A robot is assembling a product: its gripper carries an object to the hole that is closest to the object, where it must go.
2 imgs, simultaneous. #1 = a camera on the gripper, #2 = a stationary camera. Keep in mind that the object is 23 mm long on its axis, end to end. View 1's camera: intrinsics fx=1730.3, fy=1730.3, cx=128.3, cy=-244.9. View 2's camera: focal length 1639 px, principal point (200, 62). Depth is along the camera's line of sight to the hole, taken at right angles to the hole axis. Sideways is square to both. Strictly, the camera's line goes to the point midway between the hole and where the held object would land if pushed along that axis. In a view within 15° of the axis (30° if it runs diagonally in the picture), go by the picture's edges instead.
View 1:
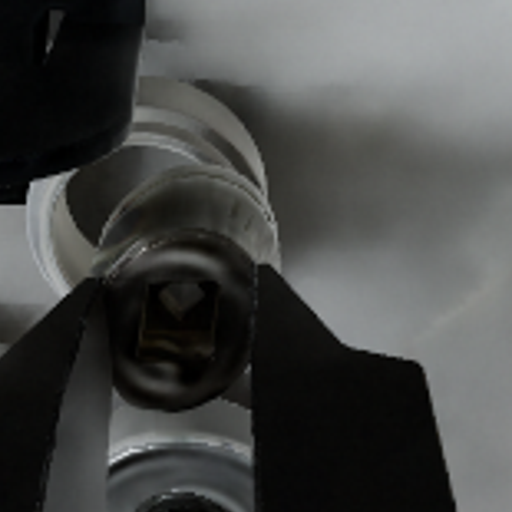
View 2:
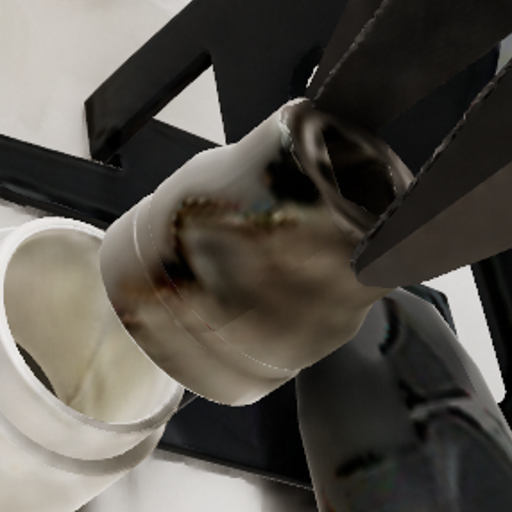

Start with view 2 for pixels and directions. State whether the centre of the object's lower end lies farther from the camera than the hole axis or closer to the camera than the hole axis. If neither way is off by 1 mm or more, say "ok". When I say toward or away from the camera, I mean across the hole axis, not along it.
Closer
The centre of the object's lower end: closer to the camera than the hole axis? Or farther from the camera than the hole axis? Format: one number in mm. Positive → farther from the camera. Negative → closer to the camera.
-2
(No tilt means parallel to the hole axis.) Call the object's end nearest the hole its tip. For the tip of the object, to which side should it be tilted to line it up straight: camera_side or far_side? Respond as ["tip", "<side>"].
["tip", "far_side"]
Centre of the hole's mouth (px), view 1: (147, 235)
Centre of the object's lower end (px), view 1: (188, 254)
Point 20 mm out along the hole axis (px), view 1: (139, 307)
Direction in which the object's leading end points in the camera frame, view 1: [0.06, -0.05, 1.00]
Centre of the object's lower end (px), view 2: (184, 313)
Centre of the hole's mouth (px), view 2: (94, 323)
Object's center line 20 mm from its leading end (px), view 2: (332, 193)
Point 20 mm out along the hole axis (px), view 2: (224, 211)
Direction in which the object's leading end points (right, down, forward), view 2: [-0.64, 0.59, 0.50]
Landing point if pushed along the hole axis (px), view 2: (115, 369)
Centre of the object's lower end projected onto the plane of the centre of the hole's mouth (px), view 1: (189, 219)
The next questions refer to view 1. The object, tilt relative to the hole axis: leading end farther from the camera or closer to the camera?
Farther
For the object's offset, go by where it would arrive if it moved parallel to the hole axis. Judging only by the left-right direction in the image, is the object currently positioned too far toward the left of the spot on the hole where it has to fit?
No
